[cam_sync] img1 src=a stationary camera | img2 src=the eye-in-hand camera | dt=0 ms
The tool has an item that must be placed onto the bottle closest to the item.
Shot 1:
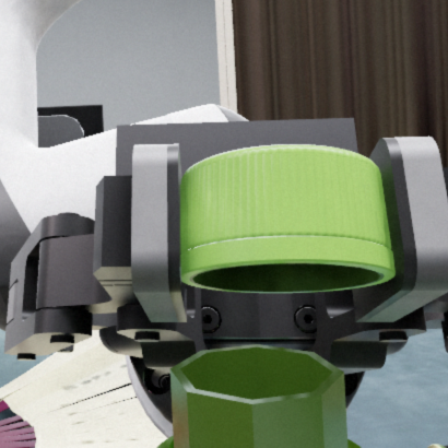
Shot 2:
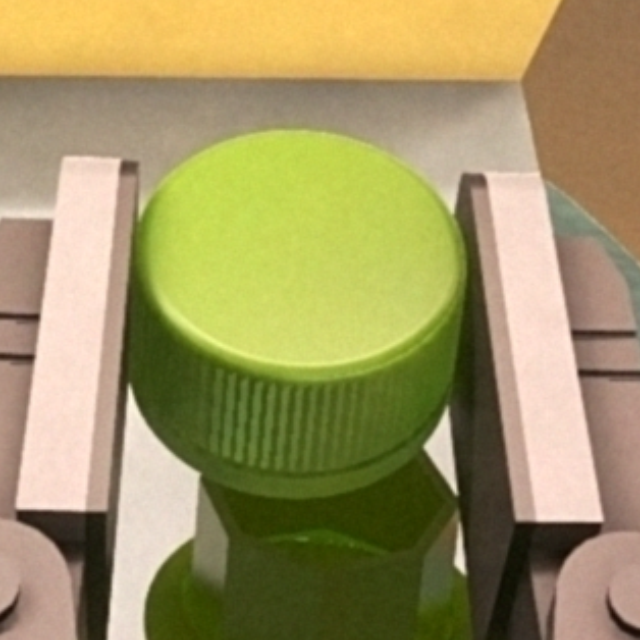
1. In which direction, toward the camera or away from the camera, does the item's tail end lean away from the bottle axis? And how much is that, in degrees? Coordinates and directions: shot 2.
Toward, 21°
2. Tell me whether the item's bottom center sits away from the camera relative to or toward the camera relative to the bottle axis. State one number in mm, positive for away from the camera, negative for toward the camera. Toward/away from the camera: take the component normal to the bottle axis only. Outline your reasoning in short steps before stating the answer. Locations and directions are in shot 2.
Shot 2: bottom at (290, 358), bottle at (330, 489)
Shot 1: bottom at (284, 279), bottle at (254, 370)
Let g be the gap along the axis, d the offset away from shot 2's camera, and s the offset to the right in shot 2
s ≈ -4.9 mm
In shot 2 it looks 11.1 mm out along the axis: 0.83 g + 0.56 d + 0.01 s = 11.1
In shot 1 it looks 12.4 mm out along the axis: 0.95 g - 0.33 d + 0.02 s = 12.4
Solving: g = 13.2 mm, d = 0.3 mm
Answer: 0.3
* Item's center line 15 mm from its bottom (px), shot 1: (278, 179)
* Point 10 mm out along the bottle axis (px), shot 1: (251, 301)
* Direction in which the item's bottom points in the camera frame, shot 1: [-0.01, 0.94, -0.35]
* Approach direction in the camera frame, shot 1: [0.05, 1.00, -0.01]
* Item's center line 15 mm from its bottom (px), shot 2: (301, 248)
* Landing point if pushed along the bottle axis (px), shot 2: (279, 482)
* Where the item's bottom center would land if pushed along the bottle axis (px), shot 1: (288, 371)
